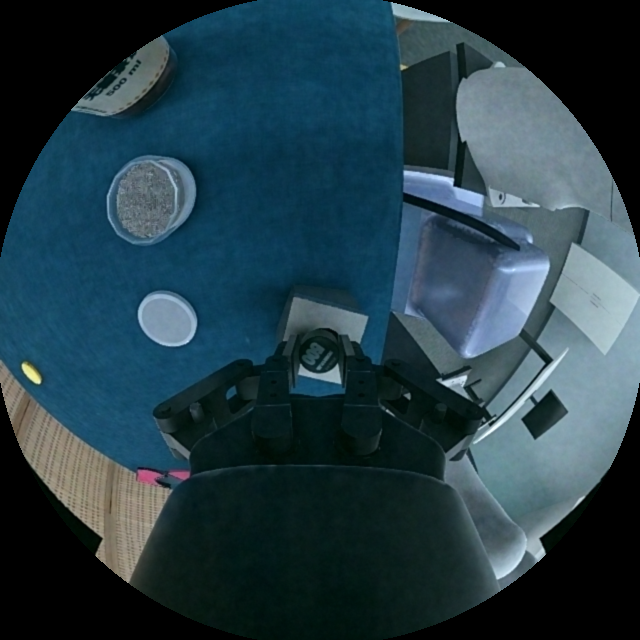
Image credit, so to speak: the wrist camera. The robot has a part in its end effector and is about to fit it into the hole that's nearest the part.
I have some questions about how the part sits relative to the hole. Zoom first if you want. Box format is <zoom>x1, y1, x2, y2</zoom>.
<zoom>280, 310, 380, 410</zoom>
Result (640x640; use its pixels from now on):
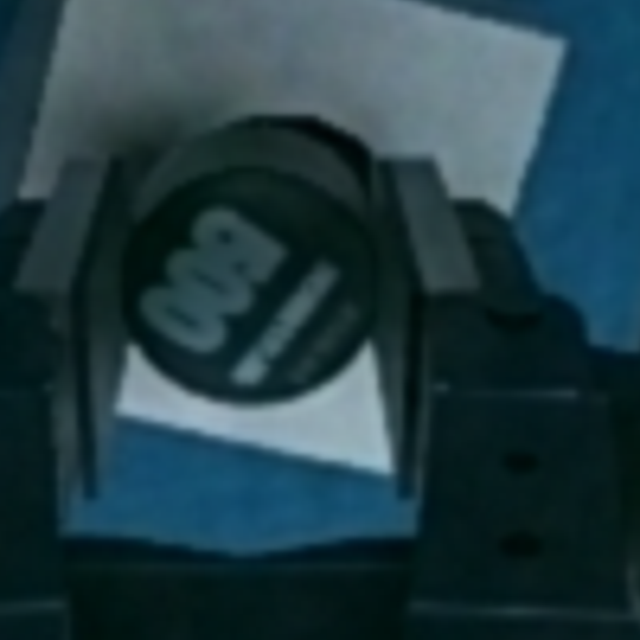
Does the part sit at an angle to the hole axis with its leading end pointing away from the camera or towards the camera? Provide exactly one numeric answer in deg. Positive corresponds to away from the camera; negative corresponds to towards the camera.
-4
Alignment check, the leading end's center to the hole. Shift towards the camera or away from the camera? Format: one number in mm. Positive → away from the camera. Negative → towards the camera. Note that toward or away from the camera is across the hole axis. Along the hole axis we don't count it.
0.6
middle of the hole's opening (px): (279, 233)
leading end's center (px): (251, 238)
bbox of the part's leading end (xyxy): [129, 123, 373, 347]
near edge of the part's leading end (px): (237, 123)
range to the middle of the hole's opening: 16.8 cm
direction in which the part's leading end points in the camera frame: [0.00, -0.28, 0.96]
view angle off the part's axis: 23°
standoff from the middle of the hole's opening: 2.7 mm
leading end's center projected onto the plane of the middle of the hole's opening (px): (250, 231)
